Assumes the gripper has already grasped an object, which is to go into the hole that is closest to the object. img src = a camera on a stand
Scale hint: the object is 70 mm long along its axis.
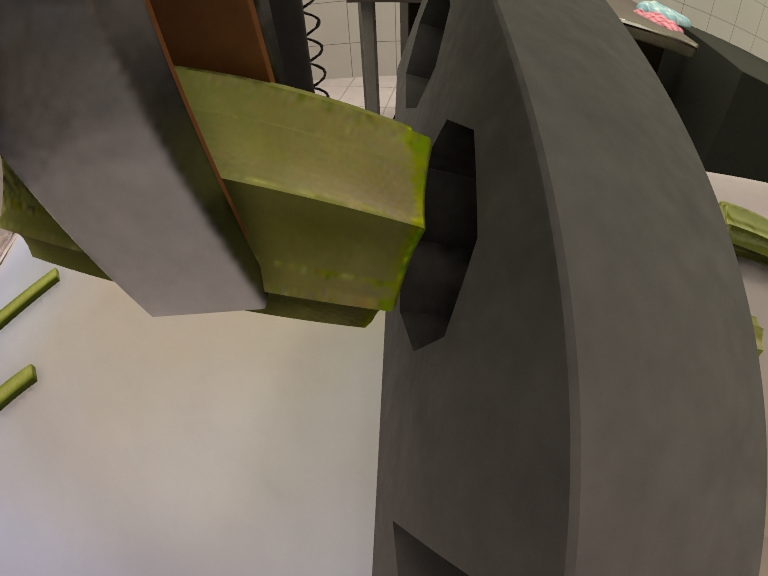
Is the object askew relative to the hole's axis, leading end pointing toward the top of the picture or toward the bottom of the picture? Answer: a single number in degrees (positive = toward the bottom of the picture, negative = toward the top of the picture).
5

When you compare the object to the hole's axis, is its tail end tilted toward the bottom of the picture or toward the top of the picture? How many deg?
5° up

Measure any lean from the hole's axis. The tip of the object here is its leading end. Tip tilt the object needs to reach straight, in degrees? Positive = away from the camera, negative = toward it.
-5°

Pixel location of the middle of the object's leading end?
[391, 225]

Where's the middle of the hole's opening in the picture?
[430, 232]

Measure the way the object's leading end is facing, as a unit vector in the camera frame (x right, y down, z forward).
[0.94, 0.20, 0.29]

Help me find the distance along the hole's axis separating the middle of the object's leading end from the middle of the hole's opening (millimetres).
7.7

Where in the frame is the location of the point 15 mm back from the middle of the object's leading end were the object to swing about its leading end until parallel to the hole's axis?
[313, 213]

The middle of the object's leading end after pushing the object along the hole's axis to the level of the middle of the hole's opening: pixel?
[430, 232]

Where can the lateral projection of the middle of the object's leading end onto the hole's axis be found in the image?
[391, 225]
